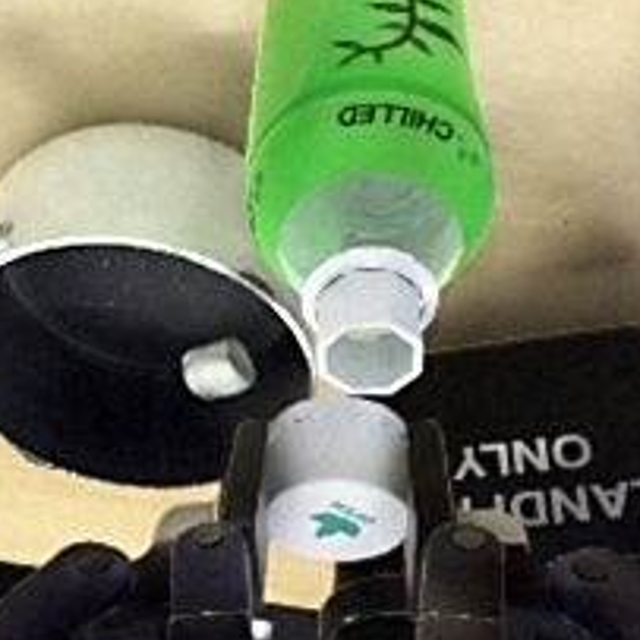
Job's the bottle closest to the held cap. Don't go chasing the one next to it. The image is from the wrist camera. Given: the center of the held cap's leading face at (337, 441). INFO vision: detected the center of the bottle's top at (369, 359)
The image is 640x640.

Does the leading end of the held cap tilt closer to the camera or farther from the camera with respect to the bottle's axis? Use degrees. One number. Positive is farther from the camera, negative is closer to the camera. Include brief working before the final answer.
If it were straight, the held cap would be seen about 52° from end-on
It's seen about 52° from end-on
Its rear end leans 52 - 52 = 0°
So: 0
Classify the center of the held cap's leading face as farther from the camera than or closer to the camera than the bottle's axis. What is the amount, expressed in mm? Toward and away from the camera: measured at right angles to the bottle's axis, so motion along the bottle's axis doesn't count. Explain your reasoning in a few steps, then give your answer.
Leading end at (337, 441), bottle at (369, 359)
Gap along the axis ≈ 25.9 mm
Pushed straight on, it lands at (339, 351)
Its miss has a component of 8.6 px closer to the camera
Scale that way ≈ 3.07 px/mm
Offset = 8.6 / 3.07 = 2.8 mm
So: Closer, 2.8 mm
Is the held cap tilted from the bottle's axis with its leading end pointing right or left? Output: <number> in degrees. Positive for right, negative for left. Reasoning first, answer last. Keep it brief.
Leading end at (337, 441)
20 mm back along its center line: (337, 522)
If it were straight, that would be at (336, 521)
The difference has a component of 0.7 px right
At about 5.11 px/mm, that's 0.7 / 5.11 = 0.1 mm
Its rear end leans asin(0.1 / 20) = 0° that way
So: 0
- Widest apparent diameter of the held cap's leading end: 143 px
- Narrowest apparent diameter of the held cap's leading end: 87 px
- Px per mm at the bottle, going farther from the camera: 3.0
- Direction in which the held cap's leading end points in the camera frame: [0.05, -0.81, 0.58]
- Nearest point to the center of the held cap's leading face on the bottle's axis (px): (369, 449)
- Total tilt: 1°
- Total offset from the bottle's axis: 7.2 mm
